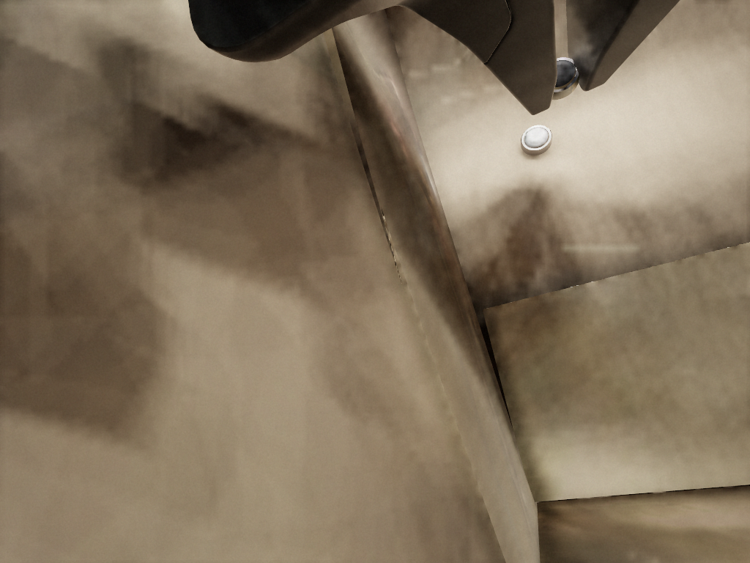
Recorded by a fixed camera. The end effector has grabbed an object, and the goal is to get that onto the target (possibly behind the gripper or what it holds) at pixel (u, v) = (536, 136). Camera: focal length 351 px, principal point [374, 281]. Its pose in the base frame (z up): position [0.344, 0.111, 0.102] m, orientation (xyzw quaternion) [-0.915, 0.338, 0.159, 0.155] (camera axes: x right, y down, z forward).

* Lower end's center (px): [557, 82]
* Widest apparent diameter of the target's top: 32 px
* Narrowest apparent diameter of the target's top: 25 px
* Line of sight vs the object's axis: 33°
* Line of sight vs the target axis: 31°
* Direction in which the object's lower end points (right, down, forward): [0.40, 0.10, 0.91]
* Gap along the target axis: 23 mm
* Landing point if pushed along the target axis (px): [551, 137]
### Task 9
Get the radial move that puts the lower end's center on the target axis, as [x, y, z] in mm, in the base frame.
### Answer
[-2.4, 3.5, 0.0]
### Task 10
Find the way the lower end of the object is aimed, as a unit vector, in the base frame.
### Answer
[0.05, 0.06, -1.00]
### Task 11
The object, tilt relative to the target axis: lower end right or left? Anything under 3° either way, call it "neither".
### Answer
neither
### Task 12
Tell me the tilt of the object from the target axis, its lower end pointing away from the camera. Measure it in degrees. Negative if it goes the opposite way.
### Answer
4
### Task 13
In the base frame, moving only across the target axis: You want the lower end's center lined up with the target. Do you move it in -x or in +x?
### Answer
-x
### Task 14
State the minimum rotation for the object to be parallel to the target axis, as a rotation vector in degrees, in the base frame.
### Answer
[-3, 3, 0]
